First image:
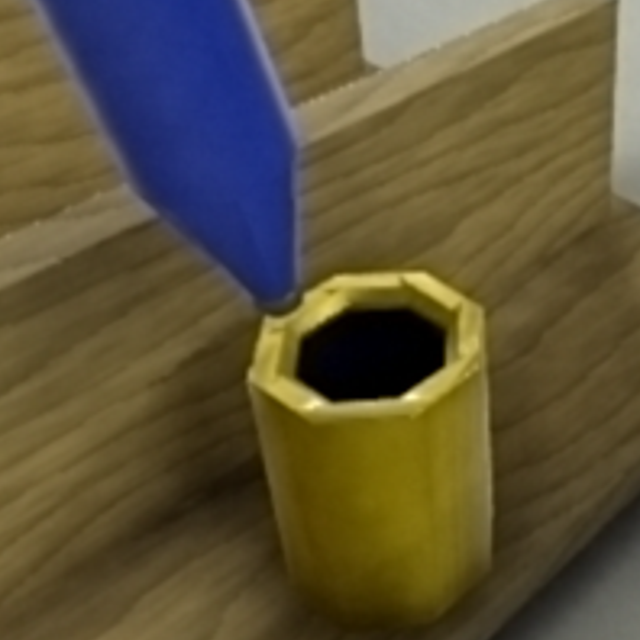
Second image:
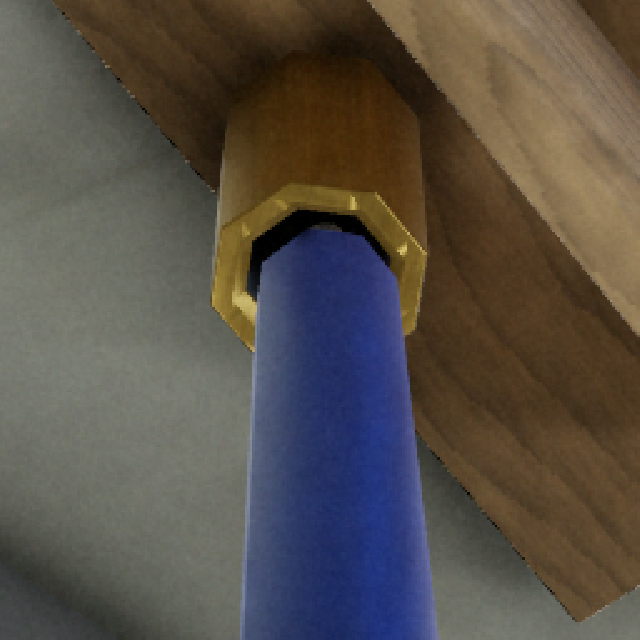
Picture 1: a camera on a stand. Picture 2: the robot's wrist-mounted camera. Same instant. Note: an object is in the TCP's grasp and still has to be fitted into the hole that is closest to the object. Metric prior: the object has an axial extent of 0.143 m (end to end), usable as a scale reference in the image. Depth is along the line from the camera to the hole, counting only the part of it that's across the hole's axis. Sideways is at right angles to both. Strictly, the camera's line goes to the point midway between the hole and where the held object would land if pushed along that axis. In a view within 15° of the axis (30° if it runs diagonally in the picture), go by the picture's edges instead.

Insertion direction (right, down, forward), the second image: [0.02, -0.33, 0.94]
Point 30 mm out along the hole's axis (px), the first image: [335, 18]
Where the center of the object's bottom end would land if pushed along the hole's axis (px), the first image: [292, 348]

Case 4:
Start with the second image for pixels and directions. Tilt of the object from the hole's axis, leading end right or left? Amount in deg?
Left, 0.4 degrees
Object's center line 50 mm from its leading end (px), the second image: [331, 473]
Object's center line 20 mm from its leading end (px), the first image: [190, 101]
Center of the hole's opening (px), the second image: [318, 280]

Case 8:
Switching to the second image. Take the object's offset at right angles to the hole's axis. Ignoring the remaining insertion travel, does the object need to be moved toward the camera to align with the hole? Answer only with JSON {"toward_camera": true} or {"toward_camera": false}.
{"toward_camera": false}

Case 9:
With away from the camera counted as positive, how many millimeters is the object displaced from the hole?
-5.7 mm
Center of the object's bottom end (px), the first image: [286, 311]
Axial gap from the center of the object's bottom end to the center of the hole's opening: 0.0041 m
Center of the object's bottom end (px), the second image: [324, 239]
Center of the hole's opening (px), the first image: [371, 341]
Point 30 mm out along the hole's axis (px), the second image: [319, 477]
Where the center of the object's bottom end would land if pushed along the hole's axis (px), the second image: [324, 216]

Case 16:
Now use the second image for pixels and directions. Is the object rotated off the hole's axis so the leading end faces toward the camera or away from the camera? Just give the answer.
Away

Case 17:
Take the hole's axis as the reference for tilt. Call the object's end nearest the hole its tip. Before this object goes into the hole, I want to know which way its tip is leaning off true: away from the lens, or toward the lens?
Away from the lens
